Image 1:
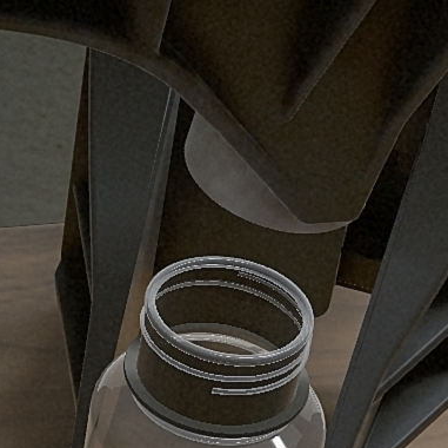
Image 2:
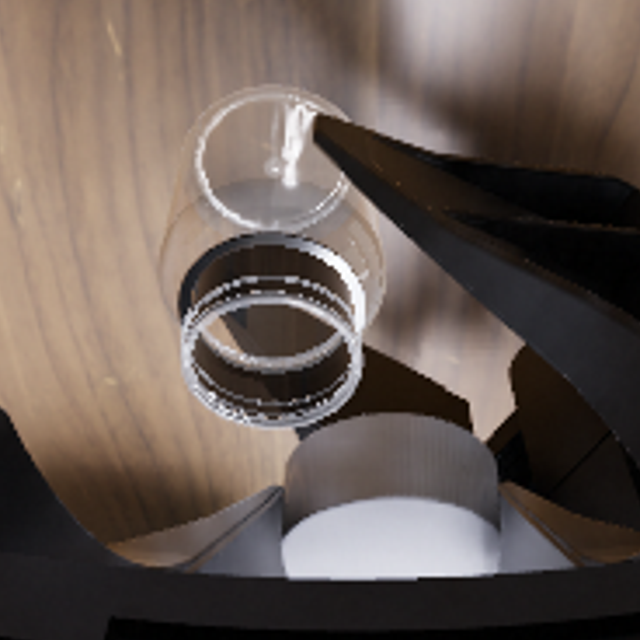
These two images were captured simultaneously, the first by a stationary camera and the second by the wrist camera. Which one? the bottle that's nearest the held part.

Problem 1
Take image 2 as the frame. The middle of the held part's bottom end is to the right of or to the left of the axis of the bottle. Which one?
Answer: Right
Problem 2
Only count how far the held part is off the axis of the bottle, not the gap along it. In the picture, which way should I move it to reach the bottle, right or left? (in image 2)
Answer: left
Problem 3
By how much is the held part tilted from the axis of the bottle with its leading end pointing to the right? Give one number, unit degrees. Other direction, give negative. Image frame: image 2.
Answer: 5.1
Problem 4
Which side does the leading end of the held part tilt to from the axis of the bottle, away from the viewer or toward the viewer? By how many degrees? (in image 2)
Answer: 4.7 deg toward
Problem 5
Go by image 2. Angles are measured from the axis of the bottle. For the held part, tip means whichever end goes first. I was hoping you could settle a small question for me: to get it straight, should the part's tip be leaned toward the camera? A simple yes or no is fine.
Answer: No
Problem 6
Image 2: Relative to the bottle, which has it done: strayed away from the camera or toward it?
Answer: away
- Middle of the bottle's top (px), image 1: (230, 305)
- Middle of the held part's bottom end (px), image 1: (276, 171)
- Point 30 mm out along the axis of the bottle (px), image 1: (256, 176)
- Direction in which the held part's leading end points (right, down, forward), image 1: [-0.28, 0.73, 0.63]
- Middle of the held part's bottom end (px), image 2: (395, 478)
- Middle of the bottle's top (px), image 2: (271, 368)
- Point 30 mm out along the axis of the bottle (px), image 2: (272, 492)
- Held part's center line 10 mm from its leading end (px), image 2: (396, 523)
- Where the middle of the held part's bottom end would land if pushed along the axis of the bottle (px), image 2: (385, 417)
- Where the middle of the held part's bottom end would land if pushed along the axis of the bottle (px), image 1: (263, 236)
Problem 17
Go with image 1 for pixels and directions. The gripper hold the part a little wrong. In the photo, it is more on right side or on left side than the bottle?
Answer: Right side
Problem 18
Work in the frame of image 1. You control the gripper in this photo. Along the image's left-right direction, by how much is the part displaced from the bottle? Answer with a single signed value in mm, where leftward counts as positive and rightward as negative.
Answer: -3.6 mm
